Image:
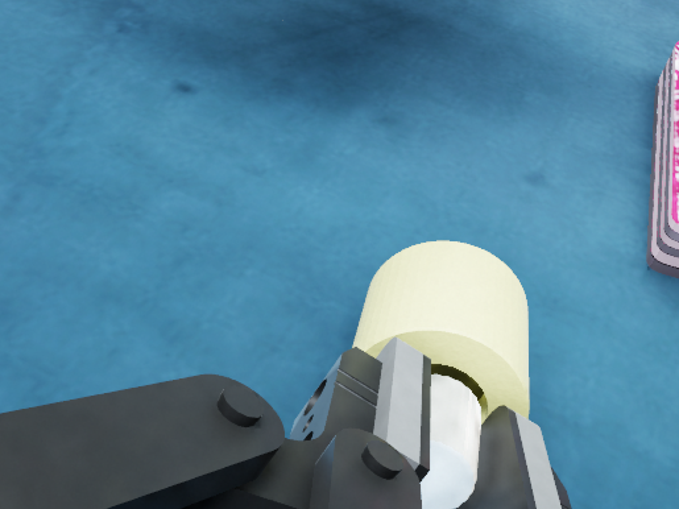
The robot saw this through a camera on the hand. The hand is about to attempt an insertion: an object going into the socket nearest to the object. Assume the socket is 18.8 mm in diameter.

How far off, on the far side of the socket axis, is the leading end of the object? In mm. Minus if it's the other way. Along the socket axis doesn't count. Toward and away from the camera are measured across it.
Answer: -2.7

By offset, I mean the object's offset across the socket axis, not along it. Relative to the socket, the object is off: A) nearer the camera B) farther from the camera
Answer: A

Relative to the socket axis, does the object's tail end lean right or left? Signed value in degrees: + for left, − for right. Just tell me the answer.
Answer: 0.8

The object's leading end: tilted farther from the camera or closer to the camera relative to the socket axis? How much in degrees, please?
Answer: farther, 0.2 degrees

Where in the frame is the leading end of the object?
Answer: (434, 410)

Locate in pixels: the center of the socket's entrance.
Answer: (433, 407)

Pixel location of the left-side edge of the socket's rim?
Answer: (380, 399)

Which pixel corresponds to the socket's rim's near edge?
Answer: (439, 363)

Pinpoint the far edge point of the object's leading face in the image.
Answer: (429, 446)

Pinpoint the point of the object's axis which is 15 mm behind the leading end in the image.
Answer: (425, 472)

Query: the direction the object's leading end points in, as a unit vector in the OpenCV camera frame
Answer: [0.13, -0.48, 0.87]

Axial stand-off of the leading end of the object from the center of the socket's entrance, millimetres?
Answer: 4.2 mm

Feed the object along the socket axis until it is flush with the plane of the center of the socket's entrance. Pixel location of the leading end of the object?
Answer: (436, 395)

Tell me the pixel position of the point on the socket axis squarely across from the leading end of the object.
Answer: (431, 422)

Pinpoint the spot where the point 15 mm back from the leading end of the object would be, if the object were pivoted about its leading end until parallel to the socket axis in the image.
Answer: (426, 472)

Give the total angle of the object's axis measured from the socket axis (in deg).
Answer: 0.8 degrees
